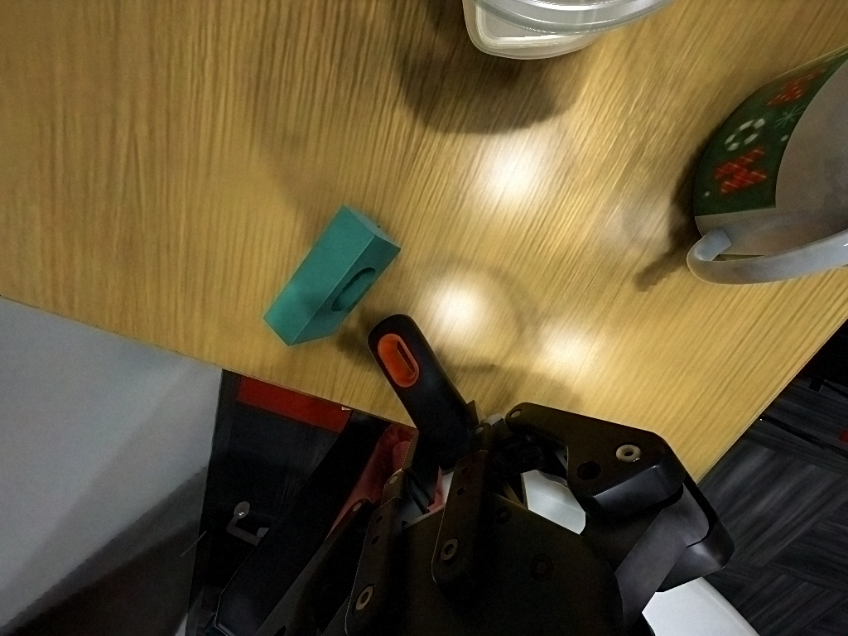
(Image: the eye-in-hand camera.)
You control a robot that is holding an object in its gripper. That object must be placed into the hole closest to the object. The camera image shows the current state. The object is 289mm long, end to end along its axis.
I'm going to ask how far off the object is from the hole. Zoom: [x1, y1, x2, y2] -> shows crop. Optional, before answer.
[330, 170, 620, 460]
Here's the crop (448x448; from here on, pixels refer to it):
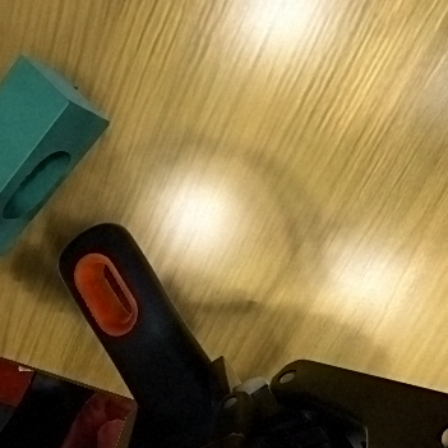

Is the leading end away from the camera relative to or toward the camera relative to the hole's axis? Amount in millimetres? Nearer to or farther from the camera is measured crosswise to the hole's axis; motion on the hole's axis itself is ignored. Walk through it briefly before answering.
Leading end at [82, 234], hole at [37, 186]
Gap along the axis ≈ 23.7 mm
Pushed straight in, it lands at [47, 199]
Its miss has a component of 16.6 px away from the camera
Scale that way ≈ 0.85 px/mm
Offset = 16.6 / 0.85 = 19.5 mm
Answer: away, 19.5 mm

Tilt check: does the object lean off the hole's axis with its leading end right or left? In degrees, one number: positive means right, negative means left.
11

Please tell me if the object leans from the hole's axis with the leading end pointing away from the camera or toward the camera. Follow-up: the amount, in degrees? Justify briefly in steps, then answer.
If it were straight, the object would be seen about 77° from end-on
It's seen about 77° from end-on
Its rear end leans 77 - 77 = 0°
Answer: 0°

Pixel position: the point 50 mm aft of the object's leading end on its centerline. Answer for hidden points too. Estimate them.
[142, 328]

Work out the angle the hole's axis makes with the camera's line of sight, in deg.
68°

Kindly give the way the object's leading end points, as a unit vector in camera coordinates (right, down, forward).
[-0.56, -0.82, 0.14]

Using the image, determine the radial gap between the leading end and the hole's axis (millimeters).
19.6 mm
